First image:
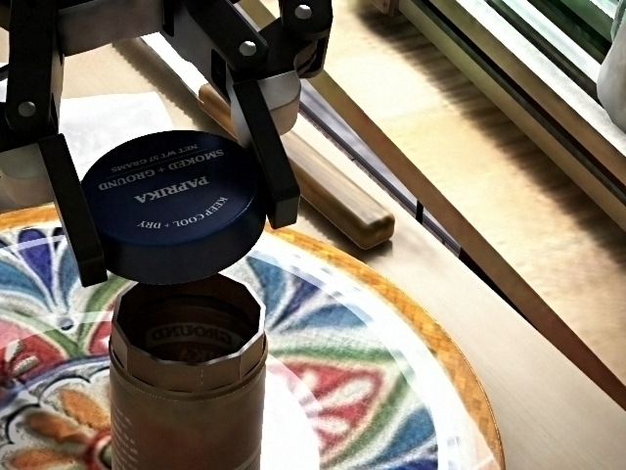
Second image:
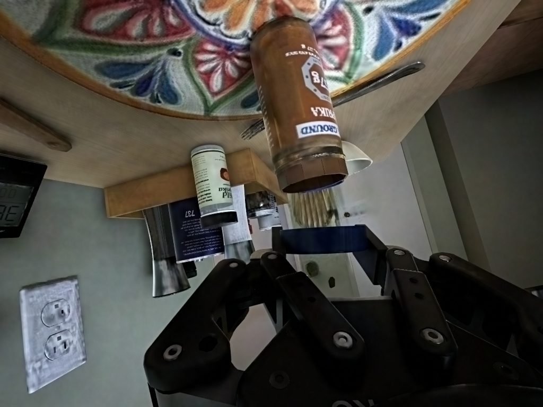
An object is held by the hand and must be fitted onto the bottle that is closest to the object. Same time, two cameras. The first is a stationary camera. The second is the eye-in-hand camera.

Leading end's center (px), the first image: (175, 222)
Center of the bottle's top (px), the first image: (189, 313)
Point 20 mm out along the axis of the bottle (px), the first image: (191, 259)
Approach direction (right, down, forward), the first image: [-0.08, 0.78, 0.62]
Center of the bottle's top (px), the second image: (313, 184)
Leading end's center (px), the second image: (321, 228)
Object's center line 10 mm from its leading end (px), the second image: (322, 245)
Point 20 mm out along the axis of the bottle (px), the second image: (320, 214)
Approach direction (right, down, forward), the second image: [-0.20, -0.97, 0.13]
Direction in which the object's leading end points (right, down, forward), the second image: [-0.05, -0.99, 0.13]
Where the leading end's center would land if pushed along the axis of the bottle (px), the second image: (311, 183)
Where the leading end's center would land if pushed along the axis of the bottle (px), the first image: (173, 299)
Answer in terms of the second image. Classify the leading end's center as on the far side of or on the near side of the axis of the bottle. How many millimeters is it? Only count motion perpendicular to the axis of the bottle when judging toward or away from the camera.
Near side, 7.5 mm
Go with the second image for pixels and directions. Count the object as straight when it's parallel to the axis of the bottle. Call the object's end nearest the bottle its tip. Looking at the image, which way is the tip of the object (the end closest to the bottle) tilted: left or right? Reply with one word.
right
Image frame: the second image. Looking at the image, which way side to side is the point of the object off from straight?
Right
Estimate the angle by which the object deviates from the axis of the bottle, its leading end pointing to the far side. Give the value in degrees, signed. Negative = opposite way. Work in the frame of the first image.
3
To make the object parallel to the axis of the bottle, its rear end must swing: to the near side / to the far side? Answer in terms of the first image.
Far side
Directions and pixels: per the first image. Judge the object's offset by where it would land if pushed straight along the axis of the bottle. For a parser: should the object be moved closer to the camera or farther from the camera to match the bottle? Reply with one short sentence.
It should be moved closer to the camera.
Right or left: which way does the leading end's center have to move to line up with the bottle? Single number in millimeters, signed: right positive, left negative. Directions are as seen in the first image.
4.6
